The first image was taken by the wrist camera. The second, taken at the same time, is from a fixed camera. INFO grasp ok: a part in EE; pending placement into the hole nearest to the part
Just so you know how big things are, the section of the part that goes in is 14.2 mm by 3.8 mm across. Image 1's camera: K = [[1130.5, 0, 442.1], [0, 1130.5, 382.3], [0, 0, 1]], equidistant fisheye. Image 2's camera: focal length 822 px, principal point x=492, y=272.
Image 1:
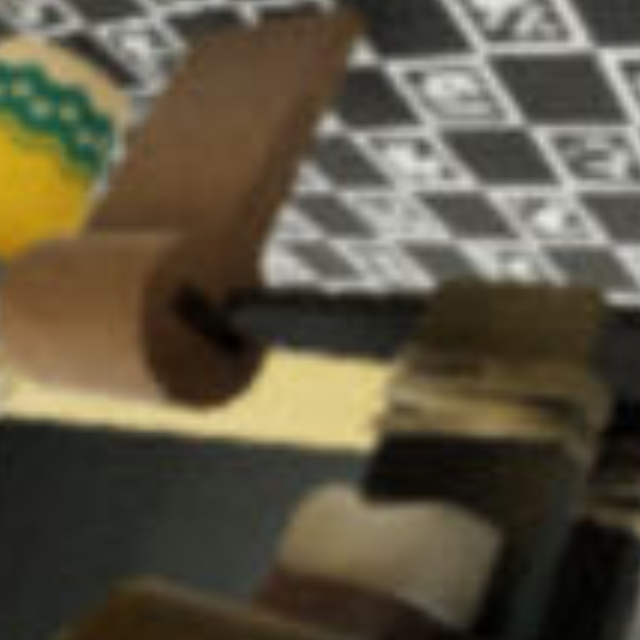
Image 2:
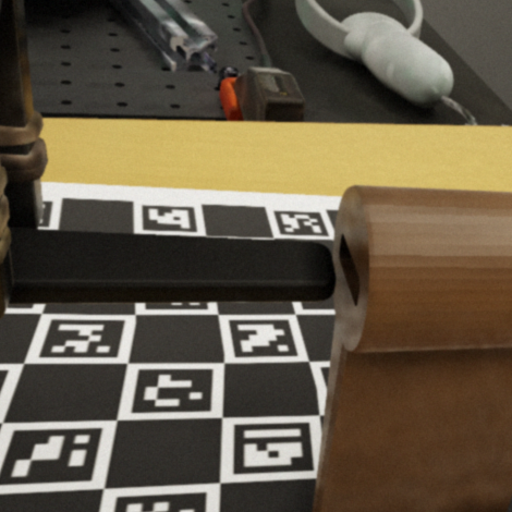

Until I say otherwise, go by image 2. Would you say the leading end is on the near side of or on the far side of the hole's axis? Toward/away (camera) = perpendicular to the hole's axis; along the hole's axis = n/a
Far side

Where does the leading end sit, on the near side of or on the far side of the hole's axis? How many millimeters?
Far side, 5 mm

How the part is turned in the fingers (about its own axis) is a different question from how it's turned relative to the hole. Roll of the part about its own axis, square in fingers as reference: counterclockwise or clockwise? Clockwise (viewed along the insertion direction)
Clockwise

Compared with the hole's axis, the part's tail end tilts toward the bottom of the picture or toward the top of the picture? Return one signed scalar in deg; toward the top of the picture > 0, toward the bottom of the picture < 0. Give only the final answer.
1

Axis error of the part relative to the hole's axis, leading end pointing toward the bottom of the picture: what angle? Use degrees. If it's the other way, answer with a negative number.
1

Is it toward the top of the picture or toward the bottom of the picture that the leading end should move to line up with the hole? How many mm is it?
0 mm

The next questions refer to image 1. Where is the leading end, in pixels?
x=241, y=318

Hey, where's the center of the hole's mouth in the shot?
x=209, y=321

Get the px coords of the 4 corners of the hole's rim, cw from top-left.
x=182, y=279, x=249, y=332, x=236, y=362, x=167, y=309

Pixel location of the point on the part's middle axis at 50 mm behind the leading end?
x=526, y=345

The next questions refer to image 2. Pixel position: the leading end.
x=333, y=270

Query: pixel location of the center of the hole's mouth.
x=349, y=268

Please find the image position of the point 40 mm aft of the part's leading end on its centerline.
x=56, y=264

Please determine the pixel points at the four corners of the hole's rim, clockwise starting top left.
x=342, y=230, x=360, y=282, x=356, y=309, x=338, y=256

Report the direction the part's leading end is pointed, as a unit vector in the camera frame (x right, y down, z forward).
[0.92, 0.02, 0.39]

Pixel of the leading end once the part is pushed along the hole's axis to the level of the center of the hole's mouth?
x=342, y=270

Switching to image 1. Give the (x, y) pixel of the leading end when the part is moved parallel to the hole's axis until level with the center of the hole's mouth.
x=235, y=317

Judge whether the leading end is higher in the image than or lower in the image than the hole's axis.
Higher

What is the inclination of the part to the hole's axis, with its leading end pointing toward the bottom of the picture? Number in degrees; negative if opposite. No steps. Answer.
-1
